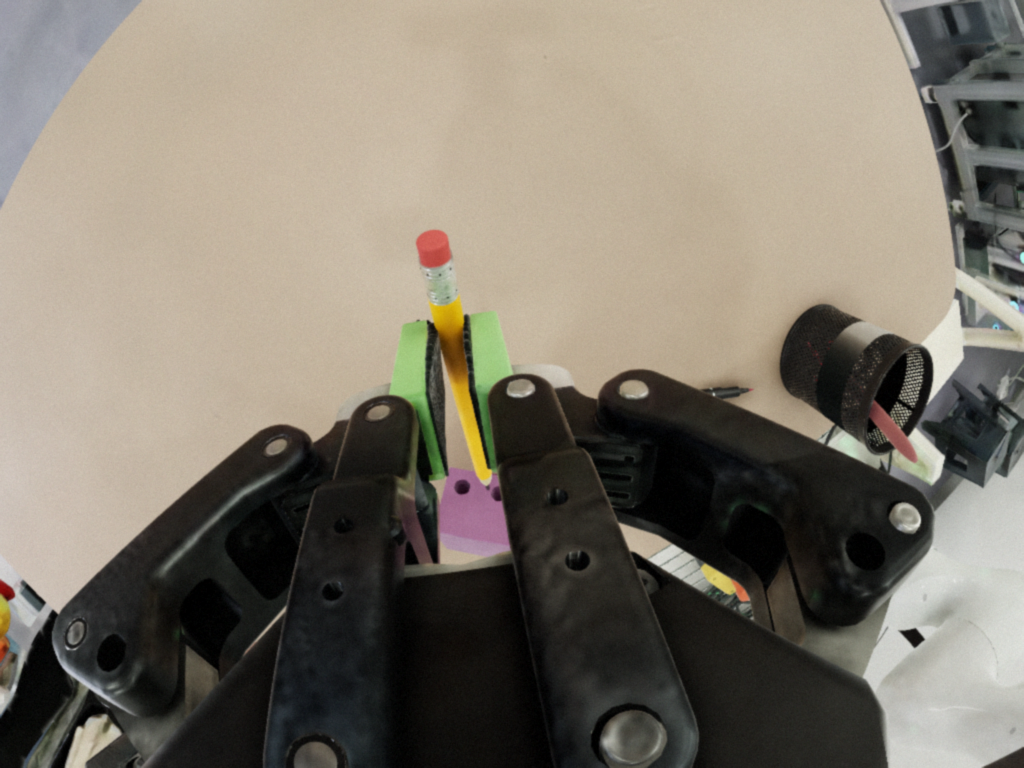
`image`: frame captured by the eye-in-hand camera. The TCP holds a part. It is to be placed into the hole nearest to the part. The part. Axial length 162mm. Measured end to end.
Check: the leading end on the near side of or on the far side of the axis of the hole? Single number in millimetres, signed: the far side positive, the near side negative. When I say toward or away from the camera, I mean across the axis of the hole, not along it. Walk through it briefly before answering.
Leading end at [488, 489], hole at [499, 493]
Gap along the axis ≈ 11.2 mm
Pushed straight in, it lands at [489, 496]
Its miss has a component of 0.8 px to the near side
Scale that way ≈ 1.75 px/mm
Offset = 0.8 / 1.75 = 0.5 mm
Answer: -0.5
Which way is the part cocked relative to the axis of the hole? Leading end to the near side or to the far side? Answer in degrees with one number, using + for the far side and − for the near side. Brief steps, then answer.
Leading end at [488, 489]
50 mm back along its center line: [479, 453]
If it were straight, that would be at [480, 450]
The difference has a component of 2.5 px to the near side
At about 2.2 px/mm, that's 2.5 / 2.2 = 1.1 mm
Its tail end leans asin(1.1 / 50) = 1° that way, so its leading end points to the far side
Answer: 1
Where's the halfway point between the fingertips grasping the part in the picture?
[455, 353]
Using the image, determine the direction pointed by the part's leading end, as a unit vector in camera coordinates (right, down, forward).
[0.03, 0.51, 0.86]
